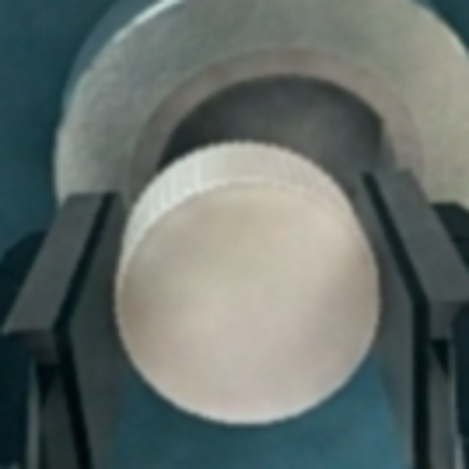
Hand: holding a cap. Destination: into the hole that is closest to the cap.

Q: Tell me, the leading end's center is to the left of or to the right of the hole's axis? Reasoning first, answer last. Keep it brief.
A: Leading end at x=241, y=257, hole at x=277, y=184
Gap along the axis ≈ 13.7 mm
Pushed straight in, it lands at x=233, y=201
Its miss has a component of 45.9 px left
Scale that way ≈ 6.68 px/mm
Offset = 45.9 / 6.68 = 6.9 mm
Final answer: Left
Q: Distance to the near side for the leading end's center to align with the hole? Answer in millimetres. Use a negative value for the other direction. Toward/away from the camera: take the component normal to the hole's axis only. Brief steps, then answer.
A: Leading end at x=241, y=257, hole at x=277, y=184
Gap along the axis ≈ 13.7 mm
Pushed straight in, it lands at x=233, y=201
Its miss has a component of 9.0 px to the far side
Scale that way ≈ 5.54 px/mm
Offset = 9.0 / 5.54 = 1.6 mm
Final answer: 1.6
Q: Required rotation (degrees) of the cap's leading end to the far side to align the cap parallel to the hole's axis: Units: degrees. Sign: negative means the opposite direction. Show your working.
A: If it were straight, the cap would be seen about 38° from end-on
It's seen about 20° from end-on
Its back end leans 38 - 20 = 18° to the near side, so its leading end points to the far side
Final answer: -18
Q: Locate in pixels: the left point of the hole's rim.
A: x=158, y=206
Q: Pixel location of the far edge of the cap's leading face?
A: x=263, y=364
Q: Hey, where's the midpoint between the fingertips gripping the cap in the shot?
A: x=245, y=266
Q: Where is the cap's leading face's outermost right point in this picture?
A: x=359, y=235
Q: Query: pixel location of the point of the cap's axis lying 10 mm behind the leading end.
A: x=245, y=284
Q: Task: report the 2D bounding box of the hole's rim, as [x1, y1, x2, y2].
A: [155, 74, 396, 279]
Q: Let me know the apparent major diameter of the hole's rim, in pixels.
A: 243 px
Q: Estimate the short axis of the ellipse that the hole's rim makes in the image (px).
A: 202 px
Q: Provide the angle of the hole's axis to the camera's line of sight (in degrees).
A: 34°
